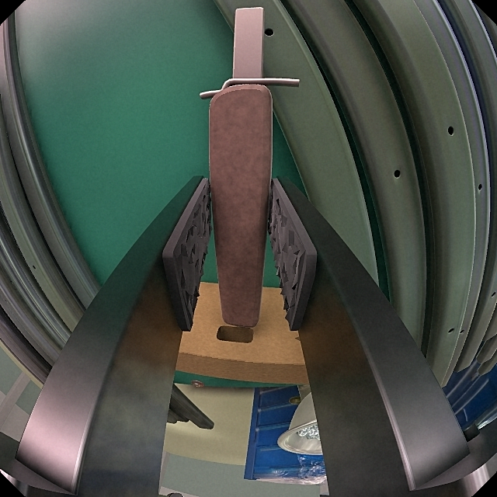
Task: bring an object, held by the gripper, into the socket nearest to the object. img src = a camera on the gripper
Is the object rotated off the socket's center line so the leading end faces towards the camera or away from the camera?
towards

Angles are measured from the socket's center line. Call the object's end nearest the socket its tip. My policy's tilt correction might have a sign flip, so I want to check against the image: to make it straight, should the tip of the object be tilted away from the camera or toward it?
The tip should be tilted away from the camera.

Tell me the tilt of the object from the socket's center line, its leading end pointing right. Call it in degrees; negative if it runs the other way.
-1

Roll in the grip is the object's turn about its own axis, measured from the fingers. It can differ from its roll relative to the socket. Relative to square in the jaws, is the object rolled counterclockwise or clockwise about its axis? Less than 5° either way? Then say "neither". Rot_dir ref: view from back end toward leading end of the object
clockwise

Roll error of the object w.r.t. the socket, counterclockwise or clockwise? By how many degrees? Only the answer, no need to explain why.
clockwise, 4°

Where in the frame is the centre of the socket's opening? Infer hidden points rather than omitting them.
(235, 334)

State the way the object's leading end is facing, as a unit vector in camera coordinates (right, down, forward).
[-0.02, 0.89, 0.46]

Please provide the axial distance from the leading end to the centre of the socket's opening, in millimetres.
10 mm

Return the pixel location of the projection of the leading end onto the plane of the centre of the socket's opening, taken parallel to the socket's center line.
(241, 333)

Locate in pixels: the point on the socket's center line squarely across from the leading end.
(234, 322)

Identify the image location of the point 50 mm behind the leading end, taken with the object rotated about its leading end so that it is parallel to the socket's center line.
(240, 230)
